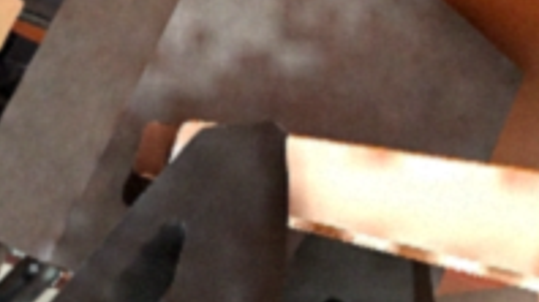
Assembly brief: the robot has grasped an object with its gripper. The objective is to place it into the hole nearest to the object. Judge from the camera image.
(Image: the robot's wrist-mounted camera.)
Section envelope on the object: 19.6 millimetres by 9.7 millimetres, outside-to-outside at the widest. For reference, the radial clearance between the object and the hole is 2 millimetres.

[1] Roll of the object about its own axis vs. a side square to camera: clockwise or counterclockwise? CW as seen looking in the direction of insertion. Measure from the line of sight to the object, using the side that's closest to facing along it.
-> clockwise
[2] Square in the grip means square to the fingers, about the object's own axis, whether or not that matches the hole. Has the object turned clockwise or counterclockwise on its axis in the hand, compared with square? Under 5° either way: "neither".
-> counterclockwise
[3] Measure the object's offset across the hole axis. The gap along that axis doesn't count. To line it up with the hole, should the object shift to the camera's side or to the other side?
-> the other side
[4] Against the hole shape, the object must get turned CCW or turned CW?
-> CW
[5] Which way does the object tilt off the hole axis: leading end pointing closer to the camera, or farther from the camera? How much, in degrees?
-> closer, 1°
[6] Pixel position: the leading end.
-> (187, 162)
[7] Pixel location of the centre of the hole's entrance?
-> (197, 192)
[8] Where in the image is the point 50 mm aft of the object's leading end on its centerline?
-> (442, 215)
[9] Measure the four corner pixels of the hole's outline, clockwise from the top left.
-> (158, 116), (269, 184), (234, 262), (116, 200)
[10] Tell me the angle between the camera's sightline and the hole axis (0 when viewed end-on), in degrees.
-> 33°
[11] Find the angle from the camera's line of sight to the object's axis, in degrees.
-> 34°
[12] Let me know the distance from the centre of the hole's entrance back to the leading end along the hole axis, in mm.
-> 3.9 mm
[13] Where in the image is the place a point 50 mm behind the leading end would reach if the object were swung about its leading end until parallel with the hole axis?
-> (435, 214)
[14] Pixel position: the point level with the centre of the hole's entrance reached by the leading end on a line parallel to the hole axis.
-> (173, 159)
